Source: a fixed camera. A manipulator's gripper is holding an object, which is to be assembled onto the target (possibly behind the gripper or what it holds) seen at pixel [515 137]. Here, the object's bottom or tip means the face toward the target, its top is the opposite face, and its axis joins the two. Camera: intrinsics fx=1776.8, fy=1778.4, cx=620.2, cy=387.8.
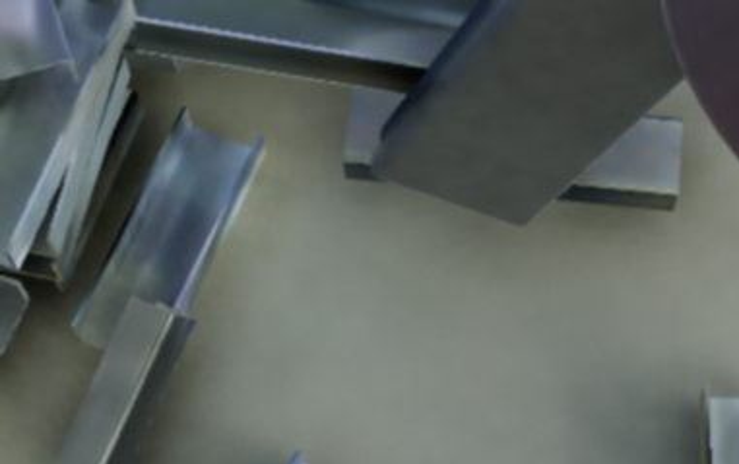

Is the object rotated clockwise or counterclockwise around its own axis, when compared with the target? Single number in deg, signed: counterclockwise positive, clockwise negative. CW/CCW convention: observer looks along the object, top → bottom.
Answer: 1
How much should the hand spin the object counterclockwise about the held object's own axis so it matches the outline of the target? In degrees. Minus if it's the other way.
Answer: -1
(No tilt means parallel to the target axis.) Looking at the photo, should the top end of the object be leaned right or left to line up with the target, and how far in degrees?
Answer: Left, 8°
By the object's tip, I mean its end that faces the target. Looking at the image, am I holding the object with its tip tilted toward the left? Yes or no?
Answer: Yes
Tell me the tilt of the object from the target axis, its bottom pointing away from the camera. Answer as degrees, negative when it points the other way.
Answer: -9
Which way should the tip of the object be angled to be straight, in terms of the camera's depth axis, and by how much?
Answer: Away from the camera, 9°
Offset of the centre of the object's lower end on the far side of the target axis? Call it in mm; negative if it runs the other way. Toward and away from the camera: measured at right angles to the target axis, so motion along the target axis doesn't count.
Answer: -5
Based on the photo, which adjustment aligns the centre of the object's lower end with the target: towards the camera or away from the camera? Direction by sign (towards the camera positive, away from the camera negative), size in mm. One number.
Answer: -5
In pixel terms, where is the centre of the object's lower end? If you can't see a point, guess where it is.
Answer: (350, 48)
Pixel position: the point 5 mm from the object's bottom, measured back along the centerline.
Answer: (353, 22)
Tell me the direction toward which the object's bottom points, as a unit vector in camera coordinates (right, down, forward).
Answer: [-0.22, 0.48, 0.85]
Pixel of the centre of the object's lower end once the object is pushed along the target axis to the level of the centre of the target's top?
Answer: (362, 170)
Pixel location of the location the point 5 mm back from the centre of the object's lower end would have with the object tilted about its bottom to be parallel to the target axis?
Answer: (348, 27)
